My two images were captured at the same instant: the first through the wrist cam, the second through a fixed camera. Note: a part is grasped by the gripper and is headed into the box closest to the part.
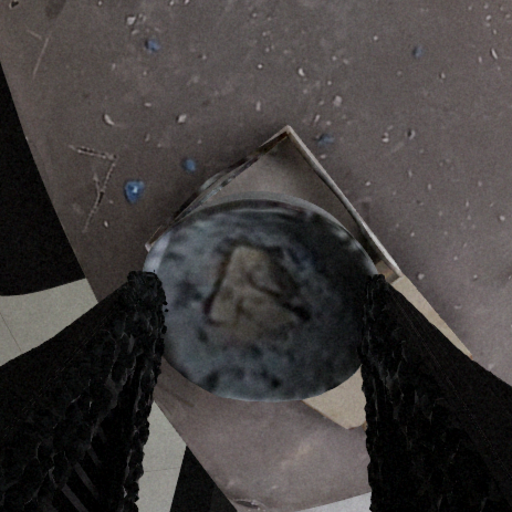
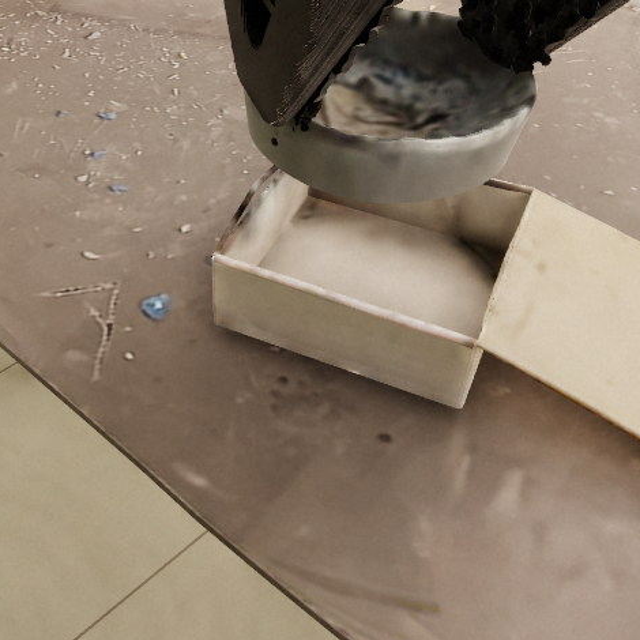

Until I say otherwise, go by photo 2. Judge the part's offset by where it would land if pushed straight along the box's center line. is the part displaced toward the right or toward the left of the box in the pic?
toward the left

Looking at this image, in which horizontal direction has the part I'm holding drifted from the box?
To the left.
